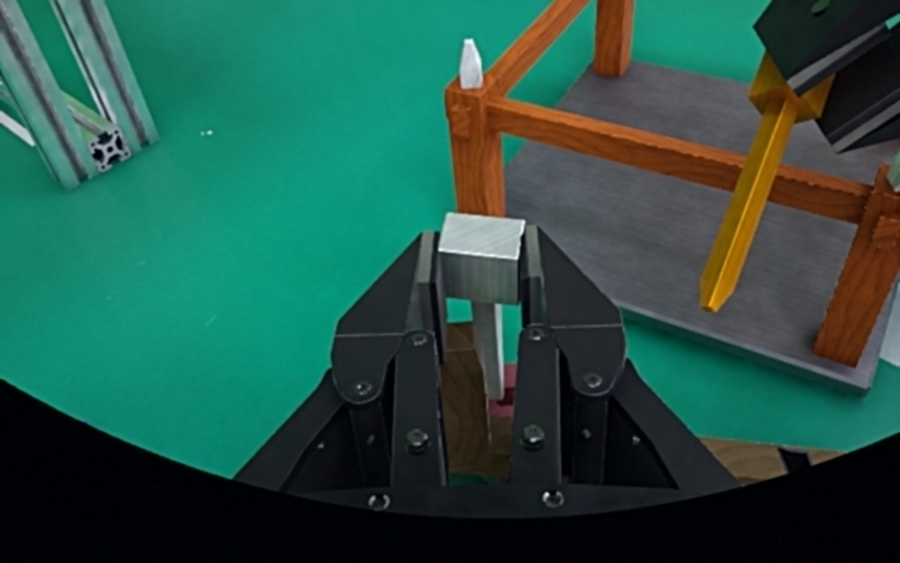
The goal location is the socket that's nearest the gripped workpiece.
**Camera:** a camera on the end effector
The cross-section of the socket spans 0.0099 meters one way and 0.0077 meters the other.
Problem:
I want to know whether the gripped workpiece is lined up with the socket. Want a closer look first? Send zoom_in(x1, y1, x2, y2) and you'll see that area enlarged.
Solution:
zoom_in(410, 310, 560, 460)
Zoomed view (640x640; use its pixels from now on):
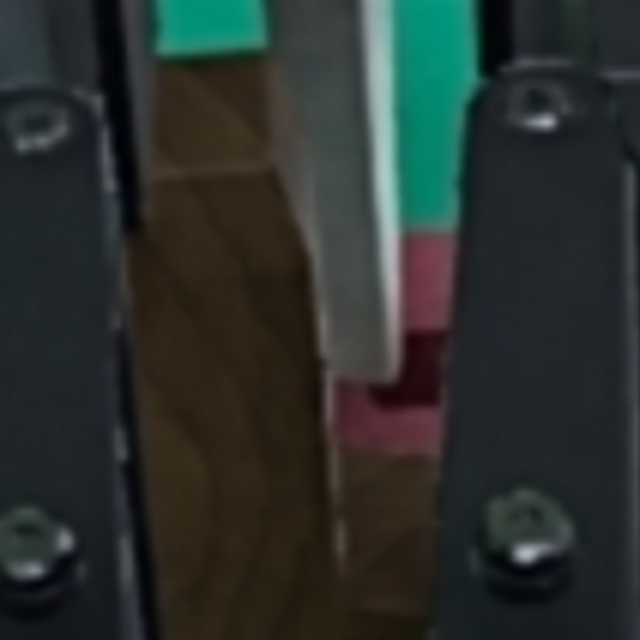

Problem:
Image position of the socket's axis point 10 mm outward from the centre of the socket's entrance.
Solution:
[424, 292]

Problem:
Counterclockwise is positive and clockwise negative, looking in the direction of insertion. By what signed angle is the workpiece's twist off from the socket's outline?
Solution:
-12.4°

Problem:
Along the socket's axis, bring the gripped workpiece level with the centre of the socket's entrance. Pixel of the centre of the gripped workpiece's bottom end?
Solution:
[358, 425]

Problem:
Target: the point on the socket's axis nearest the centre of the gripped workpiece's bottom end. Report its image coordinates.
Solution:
[424, 309]

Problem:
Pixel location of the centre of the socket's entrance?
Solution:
[428, 368]

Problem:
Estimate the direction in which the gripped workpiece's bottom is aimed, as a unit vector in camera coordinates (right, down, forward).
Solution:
[0.08, 0.57, 0.81]

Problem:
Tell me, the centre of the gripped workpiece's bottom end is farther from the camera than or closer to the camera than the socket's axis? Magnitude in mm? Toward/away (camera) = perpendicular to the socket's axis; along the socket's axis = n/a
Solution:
5 mm closer

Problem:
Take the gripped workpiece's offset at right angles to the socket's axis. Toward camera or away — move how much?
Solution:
5 mm away from the camera.

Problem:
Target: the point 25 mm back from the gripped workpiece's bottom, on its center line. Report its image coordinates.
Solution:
[342, 207]

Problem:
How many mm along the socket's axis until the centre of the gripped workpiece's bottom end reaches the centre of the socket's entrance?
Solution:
8 mm

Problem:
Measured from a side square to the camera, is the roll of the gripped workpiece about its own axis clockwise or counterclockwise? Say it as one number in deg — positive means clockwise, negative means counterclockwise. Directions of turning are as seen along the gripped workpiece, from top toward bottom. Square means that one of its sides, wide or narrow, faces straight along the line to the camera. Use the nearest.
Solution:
13.0

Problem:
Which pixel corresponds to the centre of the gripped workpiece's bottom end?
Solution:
[353, 366]

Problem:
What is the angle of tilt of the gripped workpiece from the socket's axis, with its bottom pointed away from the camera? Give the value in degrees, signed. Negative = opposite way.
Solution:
9.6

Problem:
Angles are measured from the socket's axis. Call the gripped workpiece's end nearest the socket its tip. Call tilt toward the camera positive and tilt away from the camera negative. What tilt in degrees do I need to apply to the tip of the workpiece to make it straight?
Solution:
+9.6°

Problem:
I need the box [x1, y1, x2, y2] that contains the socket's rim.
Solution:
[363, 326, 493, 411]
